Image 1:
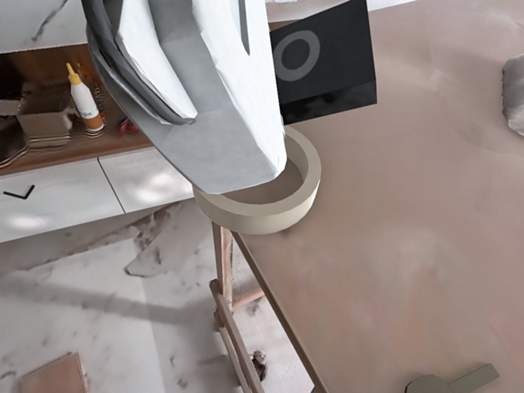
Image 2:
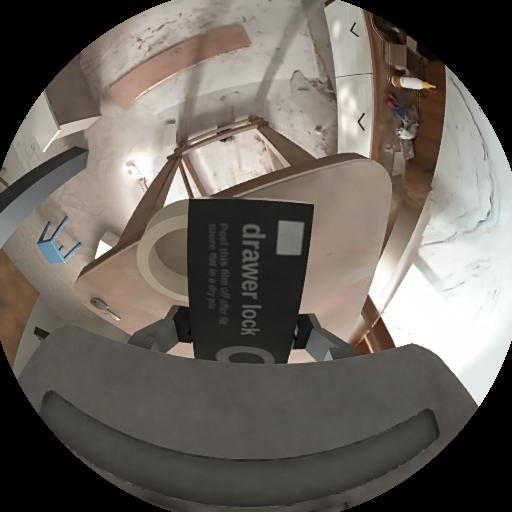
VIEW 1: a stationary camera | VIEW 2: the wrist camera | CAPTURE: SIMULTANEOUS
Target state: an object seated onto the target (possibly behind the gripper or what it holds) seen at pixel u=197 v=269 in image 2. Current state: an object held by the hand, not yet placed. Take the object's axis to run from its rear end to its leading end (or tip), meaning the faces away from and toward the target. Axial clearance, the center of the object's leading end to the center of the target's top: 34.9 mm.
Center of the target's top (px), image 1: [255, 161]
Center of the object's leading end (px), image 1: [268, 94]
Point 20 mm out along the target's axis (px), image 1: [256, 140]
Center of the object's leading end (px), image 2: [240, 314]
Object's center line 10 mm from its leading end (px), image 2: [239, 324]
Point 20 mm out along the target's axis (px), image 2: [196, 291]
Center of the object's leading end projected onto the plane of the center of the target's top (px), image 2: [234, 274]
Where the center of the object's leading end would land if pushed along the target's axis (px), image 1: [264, 133]
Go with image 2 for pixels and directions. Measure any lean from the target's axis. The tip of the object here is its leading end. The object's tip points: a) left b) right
b
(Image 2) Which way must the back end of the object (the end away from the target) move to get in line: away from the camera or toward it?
Away from the camera
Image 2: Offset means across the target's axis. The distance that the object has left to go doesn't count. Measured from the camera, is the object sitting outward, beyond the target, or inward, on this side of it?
Outward
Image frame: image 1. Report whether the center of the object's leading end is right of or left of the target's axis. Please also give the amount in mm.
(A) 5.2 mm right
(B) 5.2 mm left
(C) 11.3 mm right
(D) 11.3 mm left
A
